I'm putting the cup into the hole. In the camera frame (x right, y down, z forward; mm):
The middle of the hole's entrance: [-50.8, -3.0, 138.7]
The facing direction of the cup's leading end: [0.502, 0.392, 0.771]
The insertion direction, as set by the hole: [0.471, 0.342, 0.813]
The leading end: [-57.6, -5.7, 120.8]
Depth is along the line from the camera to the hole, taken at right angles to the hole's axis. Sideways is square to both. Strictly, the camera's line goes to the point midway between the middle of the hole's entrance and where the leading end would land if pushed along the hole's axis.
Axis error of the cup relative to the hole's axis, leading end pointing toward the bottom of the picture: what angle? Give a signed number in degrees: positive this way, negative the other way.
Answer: 2
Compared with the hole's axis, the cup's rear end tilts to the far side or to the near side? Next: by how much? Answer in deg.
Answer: far side, 3°
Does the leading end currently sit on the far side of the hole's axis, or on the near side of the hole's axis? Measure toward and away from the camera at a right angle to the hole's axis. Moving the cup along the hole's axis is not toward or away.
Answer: near side
